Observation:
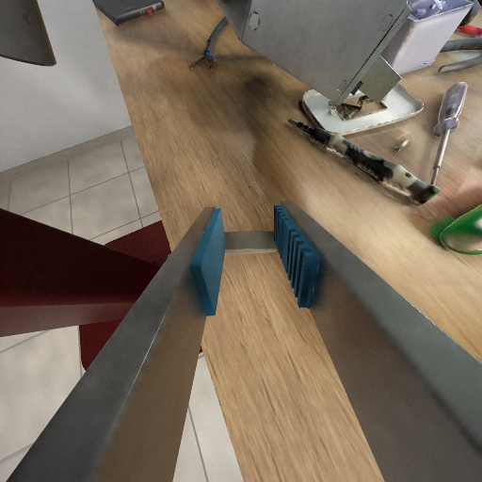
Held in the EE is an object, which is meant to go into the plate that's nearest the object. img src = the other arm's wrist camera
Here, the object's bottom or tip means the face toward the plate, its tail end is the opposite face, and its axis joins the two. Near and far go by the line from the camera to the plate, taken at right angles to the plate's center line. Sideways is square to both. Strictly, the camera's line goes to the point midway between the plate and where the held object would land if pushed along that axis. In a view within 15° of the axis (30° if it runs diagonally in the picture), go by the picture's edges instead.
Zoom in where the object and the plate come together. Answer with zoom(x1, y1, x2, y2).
zoom(252, 0, 482, 230)
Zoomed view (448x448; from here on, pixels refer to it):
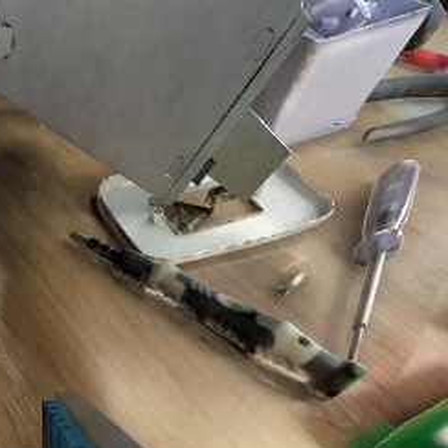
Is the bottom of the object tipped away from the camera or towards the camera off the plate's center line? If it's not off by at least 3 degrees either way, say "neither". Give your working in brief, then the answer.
Bottom at [225, 198]
10 mm back along its center line: [234, 177]
If it were straight, that would be at [237, 177]
The difference has a component of 1.0 px towards the camera
At about 1.1 px/mm, that's 1.0 / 1.1 = 0.9 mm
Its tail end leans asin(0.9 / 10) = 5° that way, so its bottom points away from the camera
Final answer: away
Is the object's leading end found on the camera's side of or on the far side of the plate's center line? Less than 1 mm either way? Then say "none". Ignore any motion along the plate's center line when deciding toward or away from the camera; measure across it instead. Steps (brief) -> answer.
Bottom at [225, 198], plate at [210, 196]
Gap along the axis ≈ 9.1 mm
Pushed straight in, it lands at [214, 215]
Its miss has a component of 17.3 px towards the camera
Scale that way ≈ 1.03 px/mm
Offset = 17.3 / 1.03 = 16.8 mm
Final answer: camera's side
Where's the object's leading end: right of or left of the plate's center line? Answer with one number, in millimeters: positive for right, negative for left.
8.4
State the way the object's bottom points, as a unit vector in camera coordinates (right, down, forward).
[0.22, 0.33, 0.92]
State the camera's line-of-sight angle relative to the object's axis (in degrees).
59
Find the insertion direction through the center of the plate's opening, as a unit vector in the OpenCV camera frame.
[0.06, 0.35, 0.94]
